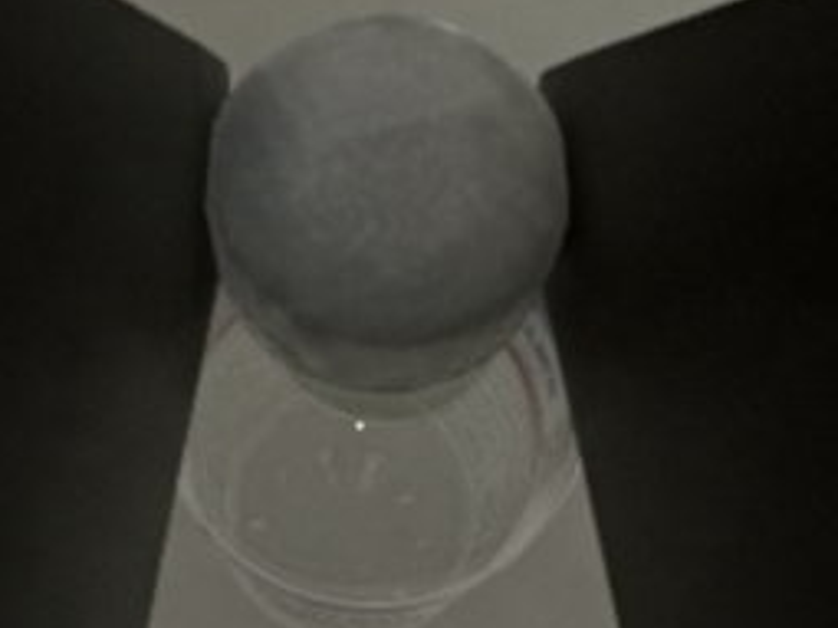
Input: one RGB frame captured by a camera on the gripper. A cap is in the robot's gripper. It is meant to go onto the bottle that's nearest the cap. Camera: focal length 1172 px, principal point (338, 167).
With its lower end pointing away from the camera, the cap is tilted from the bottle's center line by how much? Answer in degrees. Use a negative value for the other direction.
+1
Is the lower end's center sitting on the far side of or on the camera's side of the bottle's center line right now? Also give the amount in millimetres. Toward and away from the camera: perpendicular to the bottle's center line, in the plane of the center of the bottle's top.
8 mm to the camera's side
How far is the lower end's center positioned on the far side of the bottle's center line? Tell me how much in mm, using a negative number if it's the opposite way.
-8
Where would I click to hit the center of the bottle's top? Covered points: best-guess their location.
(385, 293)
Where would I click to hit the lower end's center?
(380, 235)
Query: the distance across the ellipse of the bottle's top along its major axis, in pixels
251
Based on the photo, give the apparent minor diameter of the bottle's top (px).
235
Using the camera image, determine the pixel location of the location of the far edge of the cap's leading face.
(402, 90)
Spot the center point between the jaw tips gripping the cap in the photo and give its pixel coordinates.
(369, 112)
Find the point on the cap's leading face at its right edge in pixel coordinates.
(544, 260)
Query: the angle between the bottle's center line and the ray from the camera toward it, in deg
19
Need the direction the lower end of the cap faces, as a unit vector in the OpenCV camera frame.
[-0.01, 0.40, 0.92]
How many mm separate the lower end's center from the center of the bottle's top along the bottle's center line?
38 mm
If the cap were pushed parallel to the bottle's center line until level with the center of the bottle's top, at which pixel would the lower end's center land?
(364, 354)
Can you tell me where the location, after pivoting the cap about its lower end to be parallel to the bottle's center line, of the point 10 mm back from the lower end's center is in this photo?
(386, 189)
